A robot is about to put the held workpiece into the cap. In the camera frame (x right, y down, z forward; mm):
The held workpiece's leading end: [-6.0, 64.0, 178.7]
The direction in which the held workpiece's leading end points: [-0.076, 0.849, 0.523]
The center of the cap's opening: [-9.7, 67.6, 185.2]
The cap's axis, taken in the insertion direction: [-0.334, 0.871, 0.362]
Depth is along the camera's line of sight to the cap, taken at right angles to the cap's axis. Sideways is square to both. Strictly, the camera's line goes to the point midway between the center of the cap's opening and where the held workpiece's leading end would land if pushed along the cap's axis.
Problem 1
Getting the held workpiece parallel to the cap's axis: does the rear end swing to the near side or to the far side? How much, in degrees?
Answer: far side, 13°
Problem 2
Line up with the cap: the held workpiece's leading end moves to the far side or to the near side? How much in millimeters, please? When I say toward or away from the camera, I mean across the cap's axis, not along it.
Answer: far side, 4.1 mm
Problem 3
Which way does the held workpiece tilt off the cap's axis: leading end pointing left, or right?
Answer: right
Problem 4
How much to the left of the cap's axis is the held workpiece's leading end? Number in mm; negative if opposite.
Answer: -2.6
